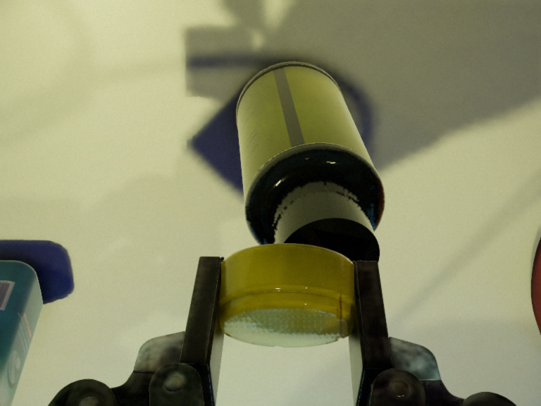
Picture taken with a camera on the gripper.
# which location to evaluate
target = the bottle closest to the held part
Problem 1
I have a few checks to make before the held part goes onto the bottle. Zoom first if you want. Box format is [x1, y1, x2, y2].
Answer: [110, 86, 430, 406]
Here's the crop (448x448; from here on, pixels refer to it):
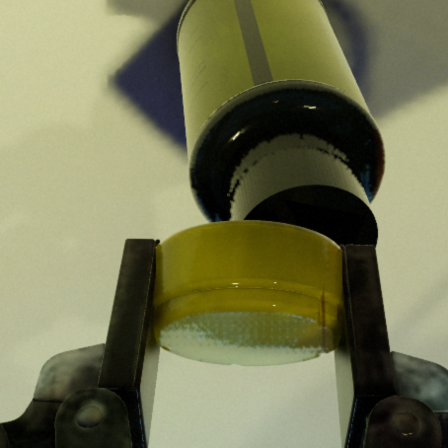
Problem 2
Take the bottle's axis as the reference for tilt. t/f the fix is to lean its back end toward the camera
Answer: true
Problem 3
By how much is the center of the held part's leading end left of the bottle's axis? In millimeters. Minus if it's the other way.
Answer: 13.0
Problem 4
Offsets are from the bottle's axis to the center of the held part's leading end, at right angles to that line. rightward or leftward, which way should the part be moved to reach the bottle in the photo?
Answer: rightward
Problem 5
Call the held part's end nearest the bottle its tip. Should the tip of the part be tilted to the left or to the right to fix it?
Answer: The tip should be tilted to the left.
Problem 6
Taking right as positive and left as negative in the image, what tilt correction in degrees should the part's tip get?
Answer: -11°
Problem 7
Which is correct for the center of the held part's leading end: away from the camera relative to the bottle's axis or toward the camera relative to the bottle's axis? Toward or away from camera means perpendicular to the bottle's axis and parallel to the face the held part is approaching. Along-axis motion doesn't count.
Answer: Toward
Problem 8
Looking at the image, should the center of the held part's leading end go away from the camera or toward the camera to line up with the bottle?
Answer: Away
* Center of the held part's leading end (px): (248, 260)
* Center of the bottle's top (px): (306, 243)
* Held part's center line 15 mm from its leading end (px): (247, 330)
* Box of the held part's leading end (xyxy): [153, 220, 344, 294]
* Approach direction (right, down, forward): [-0.09, -0.57, 0.82]
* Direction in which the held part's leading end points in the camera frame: [0.02, -0.87, 0.49]
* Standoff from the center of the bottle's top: 10.4 mm
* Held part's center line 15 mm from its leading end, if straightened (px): (256, 312)
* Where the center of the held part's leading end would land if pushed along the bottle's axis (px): (242, 229)
